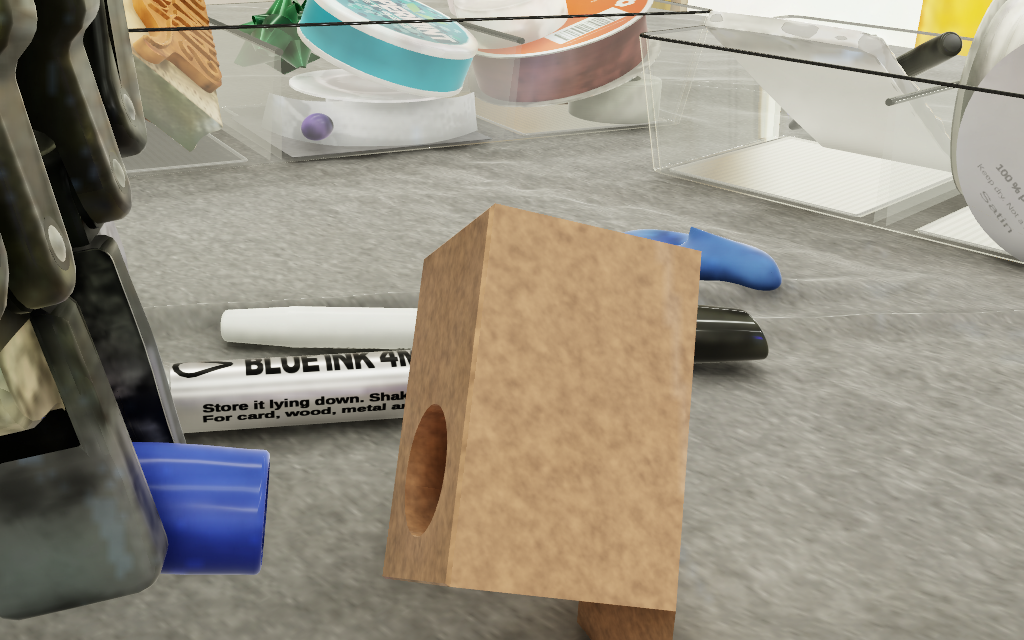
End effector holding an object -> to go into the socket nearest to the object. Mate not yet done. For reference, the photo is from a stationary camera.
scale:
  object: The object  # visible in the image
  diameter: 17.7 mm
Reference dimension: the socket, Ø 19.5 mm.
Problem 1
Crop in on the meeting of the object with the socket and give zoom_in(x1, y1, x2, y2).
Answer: zoom_in(70, 180, 530, 640)
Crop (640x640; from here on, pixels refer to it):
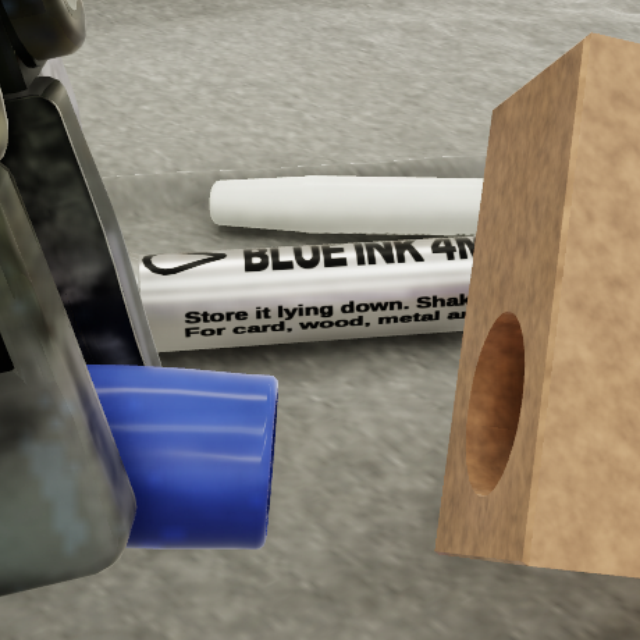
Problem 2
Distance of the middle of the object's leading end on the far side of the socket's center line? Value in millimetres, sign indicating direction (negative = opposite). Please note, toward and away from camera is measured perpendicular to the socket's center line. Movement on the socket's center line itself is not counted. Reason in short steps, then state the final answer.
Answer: Leading end at (272, 461), socket at (493, 403)
Gap along the axis ≈ 21.6 mm
Pushed straight in, it lands at (478, 487)
Its miss has a component of 3.2 px to the far side
Scale that way ≈ 2.68 px/mm
Offset = 3.2 / 2.68 = 1.2 mm
Answer: 1.2
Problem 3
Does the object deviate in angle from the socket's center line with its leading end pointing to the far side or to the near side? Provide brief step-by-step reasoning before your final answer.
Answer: Leading end at (272, 461)
10 mm back along its center line: (168, 457)
If it were straight, that would be at (170, 449)
The difference has a component of 1.7 px to the far side
At about 1.0 px/mm, that's 1.7 / 1.0 = 1.7 mm
Its rear end leans asin(1.7 / 10) = 10° that way, so its leading end points to the near side
Answer: Near side
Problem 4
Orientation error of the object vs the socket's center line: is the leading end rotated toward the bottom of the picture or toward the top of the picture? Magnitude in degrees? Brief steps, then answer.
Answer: Leading end at (272, 461)
10 mm back along its center line: (168, 457)
If it were straight, that would be at (170, 449)
The difference has a component of 9.0 px toward the bottom of the picture
At about 10.37 px/mm, that's 9.0 / 10.37 = 0.9 mm
Its rear end leans asin(0.9 / 10) = 5° that way, so its leading end points toward the top of the picture
Answer: 5 degrees up
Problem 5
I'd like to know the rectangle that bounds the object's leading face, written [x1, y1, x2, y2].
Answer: [264, 376, 279, 549]
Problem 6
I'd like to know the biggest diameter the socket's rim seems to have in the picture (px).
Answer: 187
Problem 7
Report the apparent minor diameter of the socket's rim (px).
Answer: 52
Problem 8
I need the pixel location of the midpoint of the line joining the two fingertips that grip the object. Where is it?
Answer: (43, 492)
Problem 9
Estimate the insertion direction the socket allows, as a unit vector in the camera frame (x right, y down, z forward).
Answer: [0.93, 0.18, 0.33]
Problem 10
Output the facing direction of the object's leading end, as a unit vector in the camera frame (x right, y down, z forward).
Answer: [0.98, 0.07, 0.18]
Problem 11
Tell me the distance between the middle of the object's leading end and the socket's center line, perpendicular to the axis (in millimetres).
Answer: 9.0
